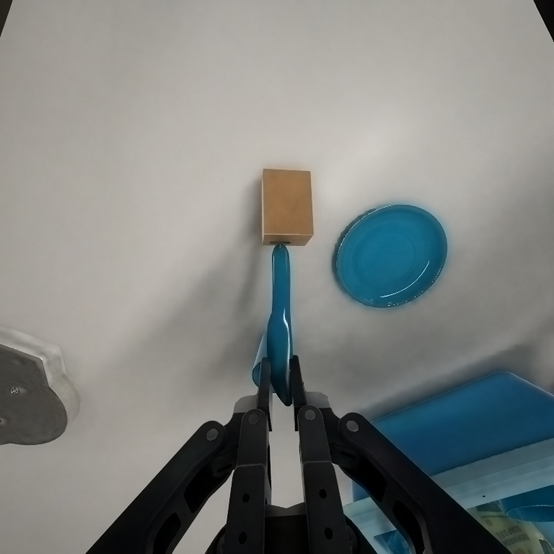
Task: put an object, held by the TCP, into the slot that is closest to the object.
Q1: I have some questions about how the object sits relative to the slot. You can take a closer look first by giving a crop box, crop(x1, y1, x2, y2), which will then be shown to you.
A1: crop(220, 210, 320, 310)
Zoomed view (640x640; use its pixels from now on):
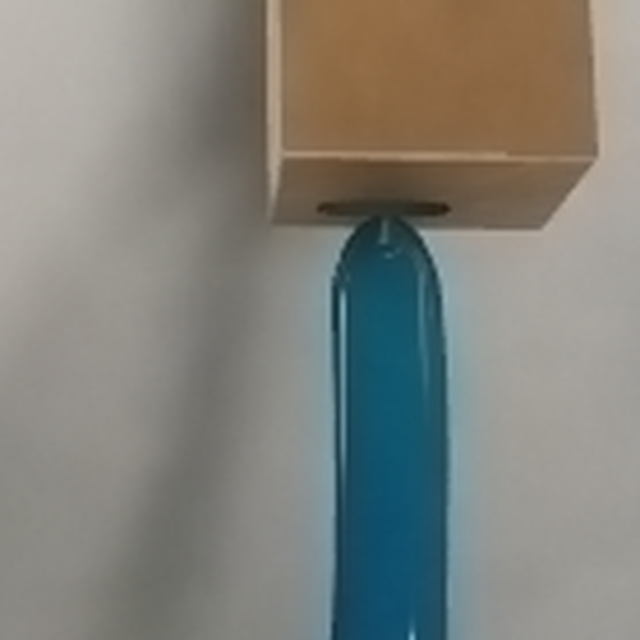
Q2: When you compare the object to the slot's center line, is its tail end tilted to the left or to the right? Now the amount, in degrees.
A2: Left, 1 degree
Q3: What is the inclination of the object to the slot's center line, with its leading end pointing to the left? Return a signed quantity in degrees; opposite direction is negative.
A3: -1
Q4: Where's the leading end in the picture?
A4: (385, 217)
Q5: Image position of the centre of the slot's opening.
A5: (384, 209)
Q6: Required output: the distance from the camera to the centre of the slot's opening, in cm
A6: 14.7 cm
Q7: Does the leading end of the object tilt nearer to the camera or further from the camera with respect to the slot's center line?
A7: Nearer
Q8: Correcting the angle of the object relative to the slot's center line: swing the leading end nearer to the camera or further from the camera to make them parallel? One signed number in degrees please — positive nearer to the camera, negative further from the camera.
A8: -4
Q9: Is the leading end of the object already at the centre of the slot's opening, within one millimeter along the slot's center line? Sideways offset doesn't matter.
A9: Yes
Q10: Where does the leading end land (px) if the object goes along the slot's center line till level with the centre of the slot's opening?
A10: (385, 211)
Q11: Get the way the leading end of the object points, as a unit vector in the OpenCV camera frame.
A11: [-0.01, -1.00, 0.10]
